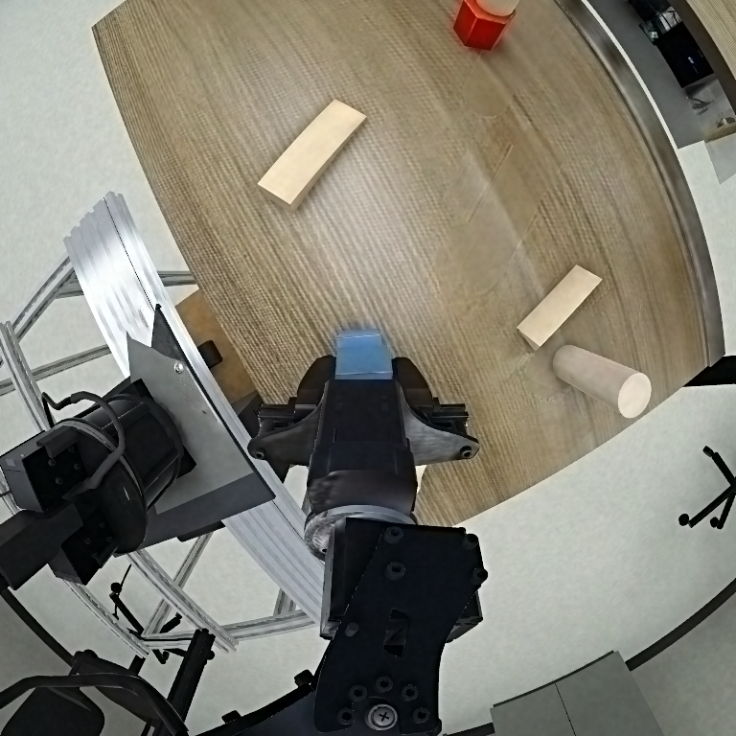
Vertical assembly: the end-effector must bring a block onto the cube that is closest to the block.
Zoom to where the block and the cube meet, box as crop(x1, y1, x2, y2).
crop(310, 300, 420, 410)
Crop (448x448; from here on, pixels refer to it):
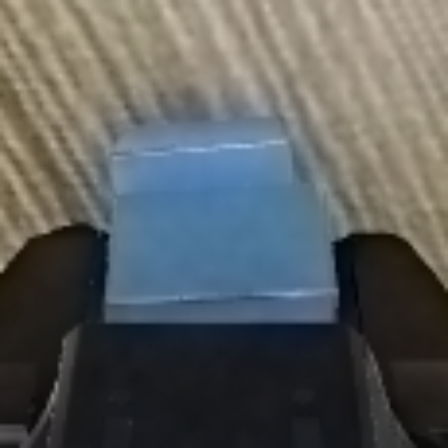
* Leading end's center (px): (223, 274)
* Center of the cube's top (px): (208, 238)
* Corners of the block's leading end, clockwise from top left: (113, 189), (324, 180), (326, 353), (130, 360)
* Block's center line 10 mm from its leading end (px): (223, 310)
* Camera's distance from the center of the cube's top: 23.8 cm
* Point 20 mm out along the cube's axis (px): (205, 267)
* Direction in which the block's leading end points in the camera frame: [-0.01, -0.51, 0.86]
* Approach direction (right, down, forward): [0.00, -0.24, 0.97]
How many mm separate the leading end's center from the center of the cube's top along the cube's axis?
Hard to tell when looking along the axis: about 16 to 41 mm. A side view would help.
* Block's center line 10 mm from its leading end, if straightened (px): (223, 291)
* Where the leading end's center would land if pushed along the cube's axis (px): (225, 240)
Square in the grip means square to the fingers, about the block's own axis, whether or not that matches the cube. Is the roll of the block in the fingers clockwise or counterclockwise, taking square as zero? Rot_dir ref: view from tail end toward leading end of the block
Counterclockwise
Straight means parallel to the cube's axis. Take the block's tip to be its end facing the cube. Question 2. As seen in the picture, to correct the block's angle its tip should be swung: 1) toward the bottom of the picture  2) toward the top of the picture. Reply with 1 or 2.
1
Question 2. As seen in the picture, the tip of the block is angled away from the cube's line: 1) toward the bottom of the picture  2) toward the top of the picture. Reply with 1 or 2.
2
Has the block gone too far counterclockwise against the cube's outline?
No
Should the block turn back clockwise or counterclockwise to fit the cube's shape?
counterclockwise
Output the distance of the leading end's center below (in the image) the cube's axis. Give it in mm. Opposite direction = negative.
0.5
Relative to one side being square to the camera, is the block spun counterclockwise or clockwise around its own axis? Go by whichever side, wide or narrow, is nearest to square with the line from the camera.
Counterclockwise
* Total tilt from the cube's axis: 17.0°
